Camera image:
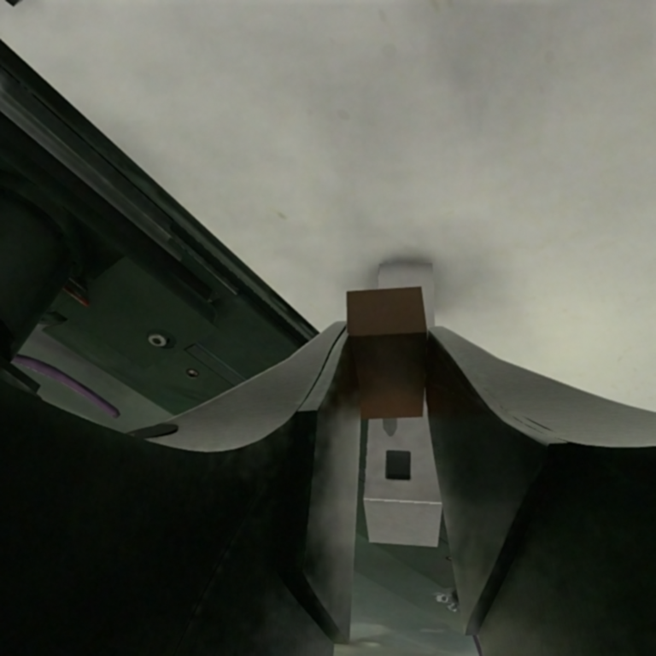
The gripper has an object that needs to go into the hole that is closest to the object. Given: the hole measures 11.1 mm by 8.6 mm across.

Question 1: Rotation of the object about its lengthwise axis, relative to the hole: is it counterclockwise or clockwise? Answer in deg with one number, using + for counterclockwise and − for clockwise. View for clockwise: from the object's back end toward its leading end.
5

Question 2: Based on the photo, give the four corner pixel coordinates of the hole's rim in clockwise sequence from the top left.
[385, 449], [410, 450], [410, 480], [384, 479]

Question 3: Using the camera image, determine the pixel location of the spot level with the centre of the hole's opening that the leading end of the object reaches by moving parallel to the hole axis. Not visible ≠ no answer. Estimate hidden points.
[392, 480]

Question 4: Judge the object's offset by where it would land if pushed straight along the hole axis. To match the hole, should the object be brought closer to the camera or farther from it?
Farther

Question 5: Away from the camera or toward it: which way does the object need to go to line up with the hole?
away

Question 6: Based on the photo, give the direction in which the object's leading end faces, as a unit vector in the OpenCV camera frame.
[0.11, 0.64, 0.76]

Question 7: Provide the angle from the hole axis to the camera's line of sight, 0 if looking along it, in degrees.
28°

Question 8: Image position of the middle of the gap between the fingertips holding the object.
[385, 320]

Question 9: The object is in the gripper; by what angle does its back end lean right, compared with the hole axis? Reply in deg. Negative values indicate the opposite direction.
0

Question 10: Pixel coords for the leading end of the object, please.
[390, 431]

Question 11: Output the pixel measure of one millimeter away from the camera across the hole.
2.7

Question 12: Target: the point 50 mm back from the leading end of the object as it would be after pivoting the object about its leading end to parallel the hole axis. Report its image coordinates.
[384, 310]

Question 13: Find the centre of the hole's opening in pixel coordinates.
[398, 464]

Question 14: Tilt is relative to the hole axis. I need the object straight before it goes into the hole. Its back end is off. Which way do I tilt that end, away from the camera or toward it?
Away from the camera.

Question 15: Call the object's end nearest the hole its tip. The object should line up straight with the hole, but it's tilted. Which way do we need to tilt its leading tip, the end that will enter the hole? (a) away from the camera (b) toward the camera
b

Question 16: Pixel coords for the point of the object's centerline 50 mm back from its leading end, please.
[385, 320]

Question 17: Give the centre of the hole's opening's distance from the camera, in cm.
18.5 cm

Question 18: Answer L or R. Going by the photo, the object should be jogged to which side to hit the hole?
R

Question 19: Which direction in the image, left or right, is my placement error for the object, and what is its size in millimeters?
Left, 2 mm

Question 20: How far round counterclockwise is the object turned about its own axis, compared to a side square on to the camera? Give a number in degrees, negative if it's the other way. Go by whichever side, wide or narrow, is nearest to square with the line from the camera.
1
